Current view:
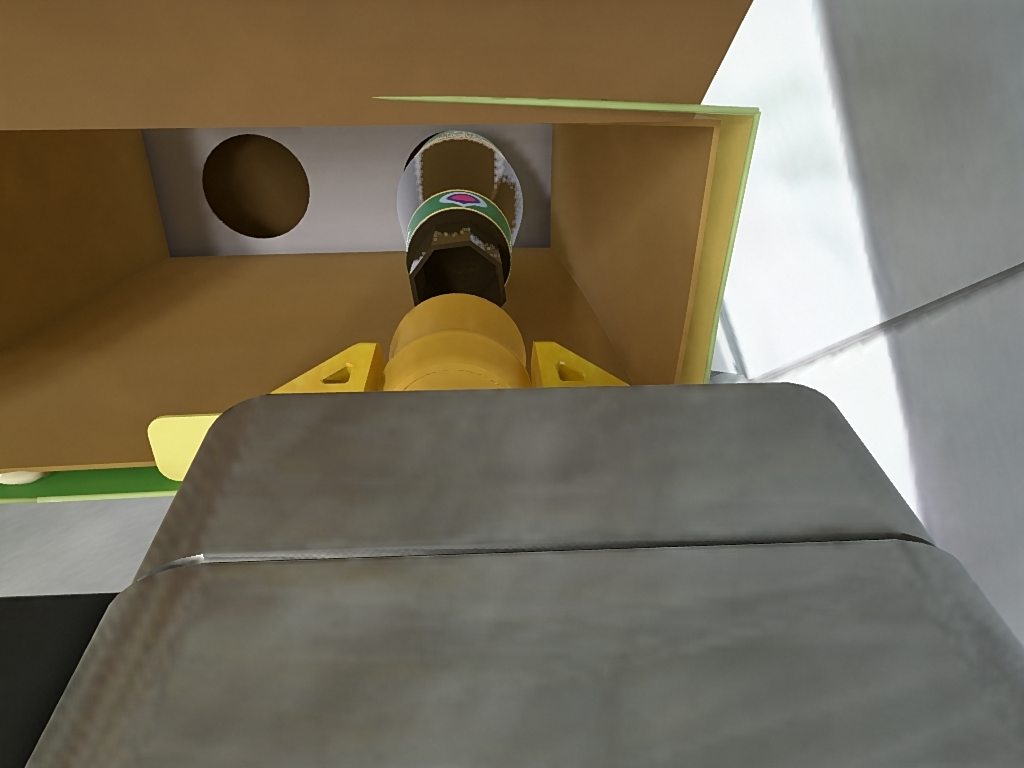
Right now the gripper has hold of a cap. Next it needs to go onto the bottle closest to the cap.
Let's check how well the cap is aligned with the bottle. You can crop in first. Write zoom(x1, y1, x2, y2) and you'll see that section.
zoom(300, 150, 610, 460)
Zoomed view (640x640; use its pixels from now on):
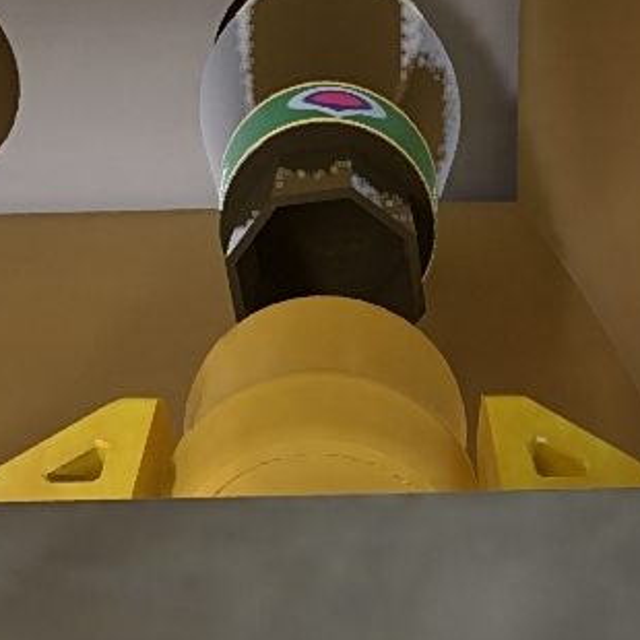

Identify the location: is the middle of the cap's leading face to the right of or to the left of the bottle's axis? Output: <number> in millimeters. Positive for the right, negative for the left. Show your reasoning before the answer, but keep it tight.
Leading end at [326, 425], bottle at [326, 286]
Gap along the axis ≈ 26.1 mm
Pushed straight on, it lands at [328, 355]
Its miss has a component of 3.5 px to the right
Scale that way ≈ 7.19 px/mm
Offset = 3.5 / 7.19 = 0.5 mm
=> 0.5

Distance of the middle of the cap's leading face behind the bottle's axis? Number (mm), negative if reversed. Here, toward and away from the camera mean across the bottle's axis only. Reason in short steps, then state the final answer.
Leading end at [326, 425], bottle at [326, 286]
Gap along the axis ≈ 26.1 mm
Pushed straight on, it lands at [328, 355]
Its miss has a component of 68.9 px away from the viewer
Scale that way ≈ 6.88 px/mm
Offset = 68.9 / 6.88 = 10.0 mm
=> 10.0

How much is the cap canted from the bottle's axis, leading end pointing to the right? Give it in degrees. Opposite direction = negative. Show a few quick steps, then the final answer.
Leading end at [326, 425]
10 mm back along its center line: [325, 463]
If it were straight, that would be at [326, 458]
The difference has a component of 1.1 px to the left
At about 8.67 px/mm, that's 1.1 / 8.67 = 0.1 mm
Its tail end leans asin(0.1 / 10) = 1° that way, so its leading end points to the right
=> 1

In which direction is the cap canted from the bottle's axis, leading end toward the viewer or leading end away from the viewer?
toward

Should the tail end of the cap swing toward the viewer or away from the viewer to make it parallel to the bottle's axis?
toward

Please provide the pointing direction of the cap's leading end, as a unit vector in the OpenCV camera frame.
[-0.05, -0.47, 0.88]

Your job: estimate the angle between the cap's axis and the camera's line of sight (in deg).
26 degrees
